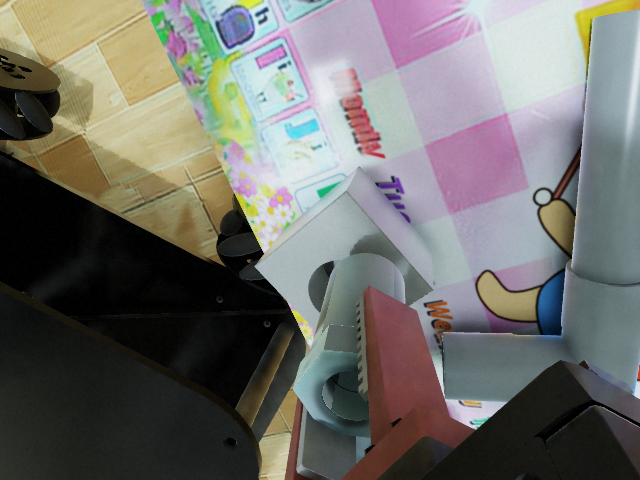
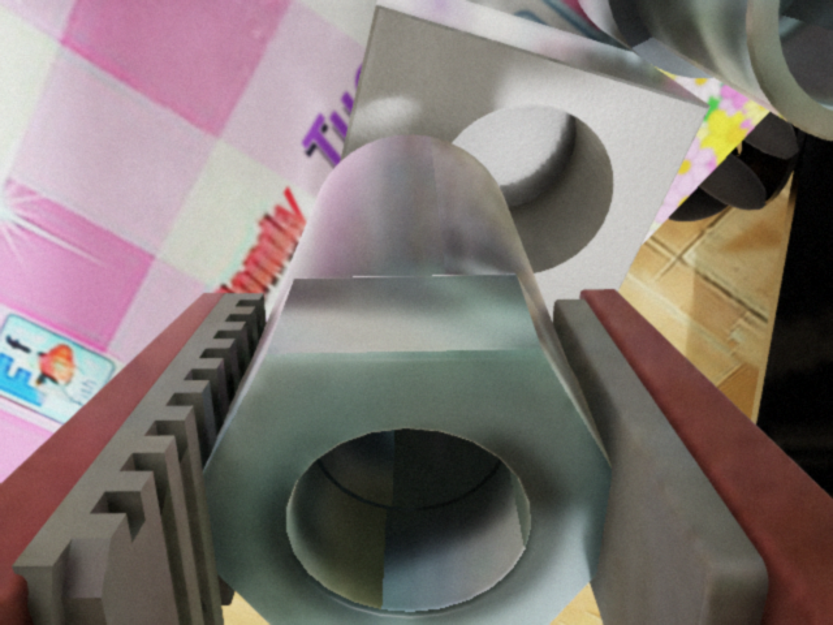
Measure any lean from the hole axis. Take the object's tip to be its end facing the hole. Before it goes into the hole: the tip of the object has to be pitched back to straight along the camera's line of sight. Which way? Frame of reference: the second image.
Toward the lens

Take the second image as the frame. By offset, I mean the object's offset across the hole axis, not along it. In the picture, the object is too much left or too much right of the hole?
Too much left

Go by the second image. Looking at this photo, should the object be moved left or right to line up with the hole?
It should be moved right.

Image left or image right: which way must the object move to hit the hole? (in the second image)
Image right

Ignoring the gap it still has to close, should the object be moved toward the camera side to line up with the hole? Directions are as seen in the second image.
No
